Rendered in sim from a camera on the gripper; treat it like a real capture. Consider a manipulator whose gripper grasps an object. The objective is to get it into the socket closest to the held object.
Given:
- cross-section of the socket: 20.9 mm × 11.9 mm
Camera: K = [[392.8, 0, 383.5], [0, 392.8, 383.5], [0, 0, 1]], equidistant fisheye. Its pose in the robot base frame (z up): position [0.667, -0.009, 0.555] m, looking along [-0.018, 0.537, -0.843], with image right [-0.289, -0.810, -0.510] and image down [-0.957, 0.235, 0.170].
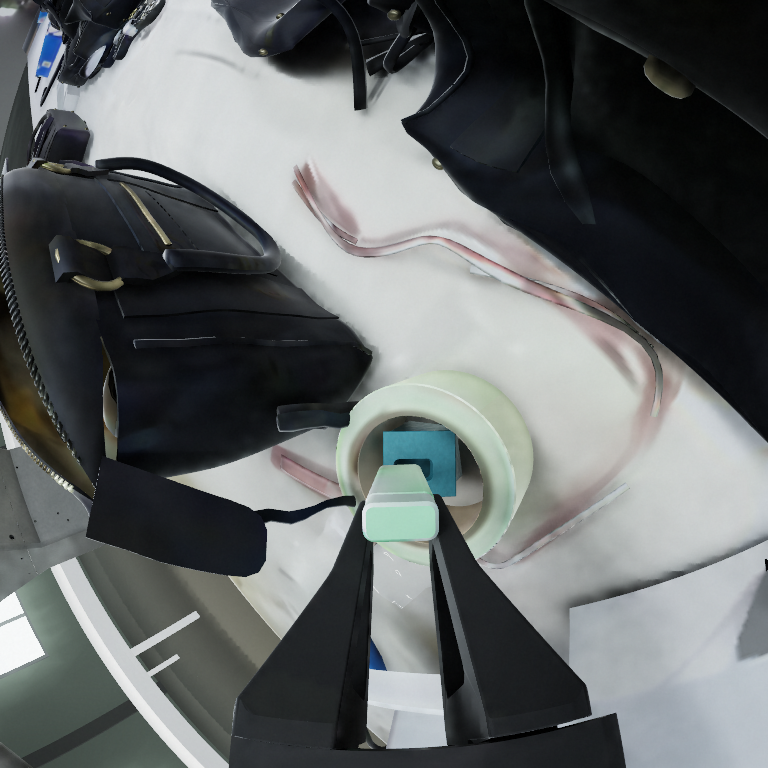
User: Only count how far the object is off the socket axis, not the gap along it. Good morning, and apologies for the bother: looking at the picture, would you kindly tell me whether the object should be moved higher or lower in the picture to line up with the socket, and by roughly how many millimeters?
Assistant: Higher, by 1.6 mm
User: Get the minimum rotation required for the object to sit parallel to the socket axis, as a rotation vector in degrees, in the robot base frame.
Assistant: [0, 3, 2]
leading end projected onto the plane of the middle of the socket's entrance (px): (400, 473)
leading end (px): (399, 476)
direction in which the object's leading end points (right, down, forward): [0.04, 0.09, 0.99]
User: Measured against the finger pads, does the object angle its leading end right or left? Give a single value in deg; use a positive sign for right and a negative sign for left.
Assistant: 1
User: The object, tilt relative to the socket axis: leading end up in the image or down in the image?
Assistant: up
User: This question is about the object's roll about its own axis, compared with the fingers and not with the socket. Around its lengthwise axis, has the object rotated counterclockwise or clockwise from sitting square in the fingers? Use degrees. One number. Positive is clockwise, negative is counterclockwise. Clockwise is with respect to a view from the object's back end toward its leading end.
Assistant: 0
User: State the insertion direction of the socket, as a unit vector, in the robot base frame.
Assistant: [-0.19, 0.53, -0.83]
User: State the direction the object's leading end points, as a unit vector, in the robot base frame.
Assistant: [-0.12, 0.53, -0.84]
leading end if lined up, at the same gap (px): (414, 472)
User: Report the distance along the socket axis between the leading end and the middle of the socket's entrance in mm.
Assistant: Unclear when looking along the axis: about 8 to 30 mm. A look from the side would help.
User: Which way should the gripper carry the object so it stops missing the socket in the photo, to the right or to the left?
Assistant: It should carry it to the right.
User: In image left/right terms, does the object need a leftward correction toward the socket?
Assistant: No
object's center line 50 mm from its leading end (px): (400, 496)
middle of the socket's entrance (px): (413, 470)
